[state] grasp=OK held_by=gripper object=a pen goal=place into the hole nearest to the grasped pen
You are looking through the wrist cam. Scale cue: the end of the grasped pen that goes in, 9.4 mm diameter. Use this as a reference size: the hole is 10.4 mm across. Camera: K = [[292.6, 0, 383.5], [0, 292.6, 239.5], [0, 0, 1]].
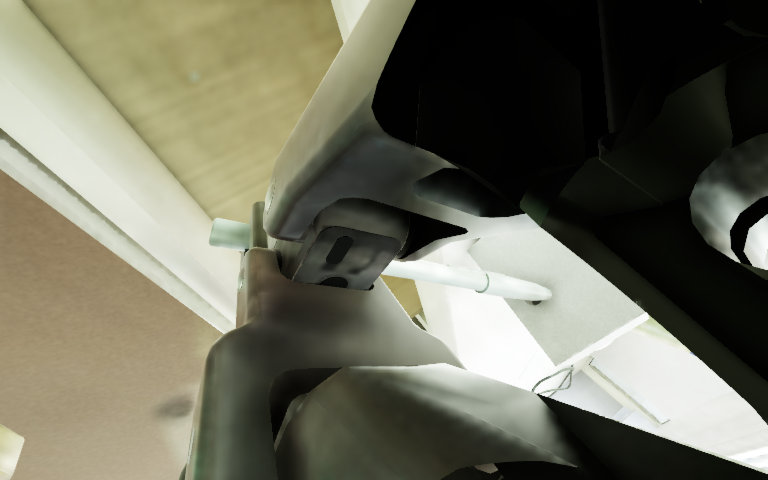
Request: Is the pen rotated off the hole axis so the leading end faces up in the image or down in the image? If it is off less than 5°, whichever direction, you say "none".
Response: Up
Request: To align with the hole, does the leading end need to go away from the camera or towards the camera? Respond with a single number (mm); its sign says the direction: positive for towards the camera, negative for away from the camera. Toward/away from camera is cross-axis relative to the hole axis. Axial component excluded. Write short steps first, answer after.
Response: Leading end at [546, 294], hole at [532, 296]
Gap along the axis ≈ 1.9 mm
Pushed straight in, it lands at [547, 294]
Its miss has a component of 12.7 px towards the camera
Scale that way ≈ 2.0 px/mm
Offset = 12.7 / 2.0 = 6.4 mm
So: -6.4
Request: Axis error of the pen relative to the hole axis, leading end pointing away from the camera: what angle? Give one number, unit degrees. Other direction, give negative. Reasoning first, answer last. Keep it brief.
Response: If it were straight, the pen would be seen about 16° from end-on
It's seen about 32° from end-on
Its back end leans 32 - 16 = 16° away from the camera, so its leading end points towards the camera
So: -16
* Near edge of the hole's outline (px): [541, 300]
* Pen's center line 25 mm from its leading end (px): [516, 288]
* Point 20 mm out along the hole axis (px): [520, 290]
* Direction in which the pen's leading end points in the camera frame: [0.86, 0.20, 0.47]
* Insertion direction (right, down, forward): [0.66, 0.27, 0.70]
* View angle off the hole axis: 17°
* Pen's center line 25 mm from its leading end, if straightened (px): [531, 287]
